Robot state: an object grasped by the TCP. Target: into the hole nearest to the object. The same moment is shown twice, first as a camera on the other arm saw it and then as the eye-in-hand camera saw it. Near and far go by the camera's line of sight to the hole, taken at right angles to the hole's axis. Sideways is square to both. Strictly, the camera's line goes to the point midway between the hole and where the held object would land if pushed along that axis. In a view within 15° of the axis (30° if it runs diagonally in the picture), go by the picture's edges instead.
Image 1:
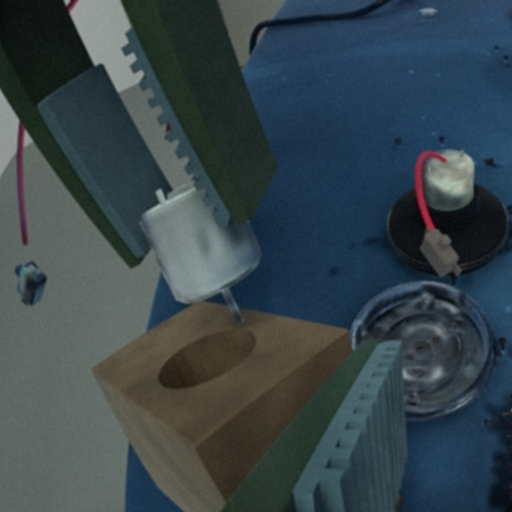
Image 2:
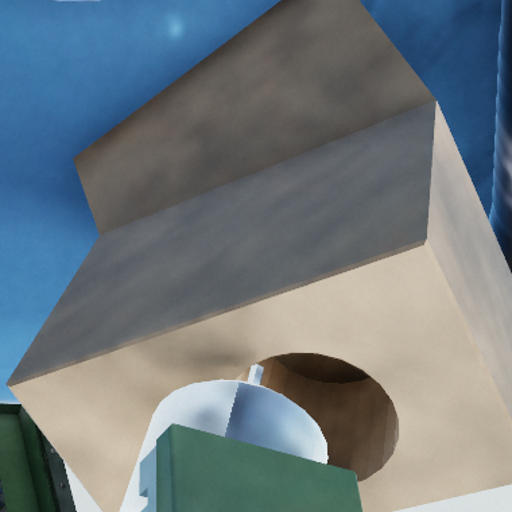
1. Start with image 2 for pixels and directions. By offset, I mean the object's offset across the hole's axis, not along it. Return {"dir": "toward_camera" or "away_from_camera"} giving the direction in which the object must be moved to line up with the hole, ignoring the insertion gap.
{"dir": "away_from_camera"}

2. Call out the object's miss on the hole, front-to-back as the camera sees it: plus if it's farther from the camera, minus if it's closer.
-10 mm

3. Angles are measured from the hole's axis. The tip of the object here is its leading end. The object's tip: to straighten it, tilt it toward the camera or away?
Away, by 8°.

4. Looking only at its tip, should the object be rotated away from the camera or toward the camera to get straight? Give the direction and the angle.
Away from the camera, 8°

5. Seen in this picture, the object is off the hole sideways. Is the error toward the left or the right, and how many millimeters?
Toward the left, 9 mm
